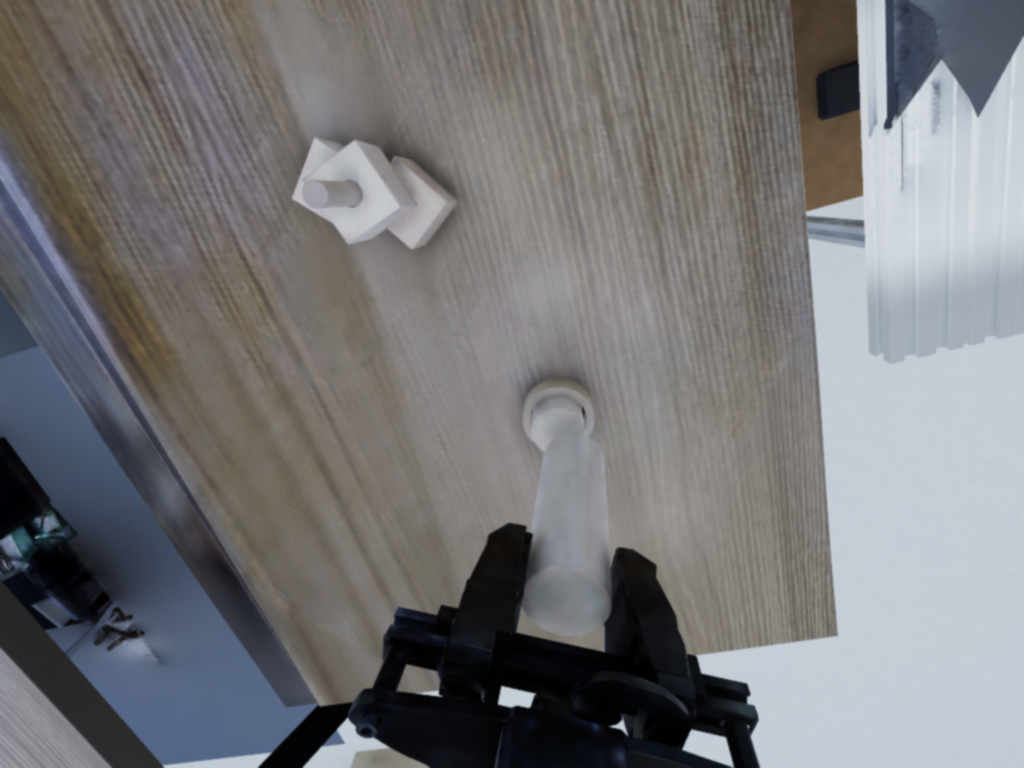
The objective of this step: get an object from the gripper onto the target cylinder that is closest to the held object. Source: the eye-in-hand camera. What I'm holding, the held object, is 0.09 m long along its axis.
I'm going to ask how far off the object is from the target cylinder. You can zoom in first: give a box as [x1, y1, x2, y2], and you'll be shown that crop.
[430, 390, 700, 660]
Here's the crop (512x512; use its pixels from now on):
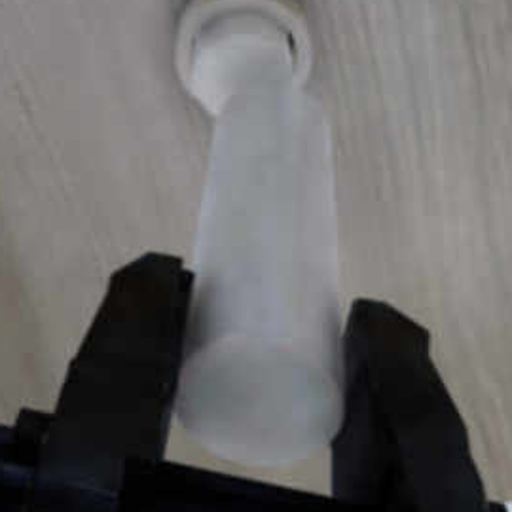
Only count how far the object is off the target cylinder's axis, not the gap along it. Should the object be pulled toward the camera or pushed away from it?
pulled
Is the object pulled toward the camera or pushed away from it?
pushed
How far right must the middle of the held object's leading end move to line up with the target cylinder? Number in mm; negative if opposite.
-7.3
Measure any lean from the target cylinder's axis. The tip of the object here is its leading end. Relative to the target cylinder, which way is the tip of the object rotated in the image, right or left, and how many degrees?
Right, 4 degrees
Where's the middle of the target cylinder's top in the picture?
[242, 80]
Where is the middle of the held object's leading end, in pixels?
[272, 131]
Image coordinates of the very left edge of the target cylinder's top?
[191, 82]
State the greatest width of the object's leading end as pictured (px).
115 px
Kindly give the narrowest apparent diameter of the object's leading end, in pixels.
99 px
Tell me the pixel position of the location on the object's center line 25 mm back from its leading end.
[269, 186]
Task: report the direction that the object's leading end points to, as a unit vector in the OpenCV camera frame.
[0.15, -0.37, 0.92]
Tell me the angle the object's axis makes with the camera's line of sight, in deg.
30 deg
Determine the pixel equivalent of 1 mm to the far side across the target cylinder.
3.1
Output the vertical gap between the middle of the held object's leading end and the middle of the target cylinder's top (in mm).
24.3 mm
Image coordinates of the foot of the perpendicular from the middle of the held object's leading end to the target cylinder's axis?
[243, 123]
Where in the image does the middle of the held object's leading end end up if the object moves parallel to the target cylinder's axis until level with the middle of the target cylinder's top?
[268, 88]
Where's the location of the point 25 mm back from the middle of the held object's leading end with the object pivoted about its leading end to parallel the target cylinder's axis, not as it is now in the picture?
[277, 186]
